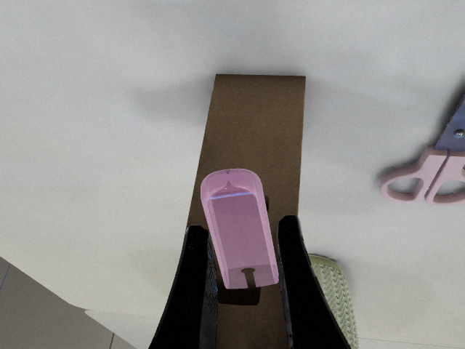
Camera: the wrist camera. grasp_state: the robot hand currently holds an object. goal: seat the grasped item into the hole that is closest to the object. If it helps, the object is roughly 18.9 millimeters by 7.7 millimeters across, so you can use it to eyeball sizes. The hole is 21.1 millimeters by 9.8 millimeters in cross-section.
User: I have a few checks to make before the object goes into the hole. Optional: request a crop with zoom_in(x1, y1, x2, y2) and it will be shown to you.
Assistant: zoom_in(150, 159, 340, 349)
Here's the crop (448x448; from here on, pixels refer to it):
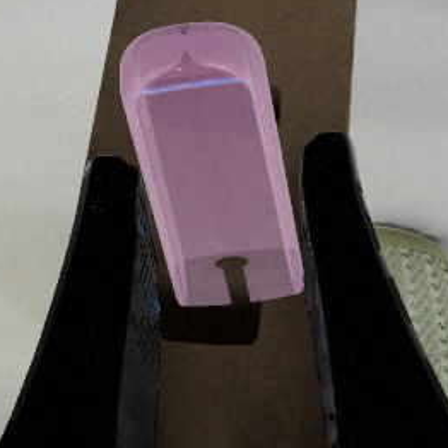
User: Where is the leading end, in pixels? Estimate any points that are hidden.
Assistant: [238, 277]
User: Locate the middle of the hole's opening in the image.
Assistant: [189, 309]
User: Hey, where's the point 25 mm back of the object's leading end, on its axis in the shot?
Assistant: [224, 215]
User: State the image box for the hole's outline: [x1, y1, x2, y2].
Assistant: [117, 275, 261, 345]
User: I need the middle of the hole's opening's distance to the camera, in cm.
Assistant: 16.5 cm
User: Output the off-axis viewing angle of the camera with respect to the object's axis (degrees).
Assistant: 18
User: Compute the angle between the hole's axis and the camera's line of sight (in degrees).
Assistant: 19
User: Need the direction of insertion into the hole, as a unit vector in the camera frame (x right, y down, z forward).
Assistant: [0.10, 0.52, 0.85]
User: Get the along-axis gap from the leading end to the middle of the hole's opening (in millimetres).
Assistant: 2.8
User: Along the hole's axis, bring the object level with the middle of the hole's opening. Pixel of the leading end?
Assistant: [239, 283]
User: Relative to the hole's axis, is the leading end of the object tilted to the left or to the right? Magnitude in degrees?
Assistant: 1° right
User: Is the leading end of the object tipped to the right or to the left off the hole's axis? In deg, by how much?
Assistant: 1° right
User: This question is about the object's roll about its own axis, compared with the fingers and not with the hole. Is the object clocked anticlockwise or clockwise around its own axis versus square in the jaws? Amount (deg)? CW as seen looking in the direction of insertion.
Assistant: 3° anticlockwise
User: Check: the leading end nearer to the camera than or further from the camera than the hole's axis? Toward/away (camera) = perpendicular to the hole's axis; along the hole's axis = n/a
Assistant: Further
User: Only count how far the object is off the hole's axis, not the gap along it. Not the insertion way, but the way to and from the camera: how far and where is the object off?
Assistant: 1.8 mm too far from the camera
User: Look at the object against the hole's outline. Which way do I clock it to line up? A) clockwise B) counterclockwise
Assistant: A
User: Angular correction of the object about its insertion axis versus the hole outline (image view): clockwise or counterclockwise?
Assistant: clockwise
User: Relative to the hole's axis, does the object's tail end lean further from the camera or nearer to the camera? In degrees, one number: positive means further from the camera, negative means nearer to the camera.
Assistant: -1
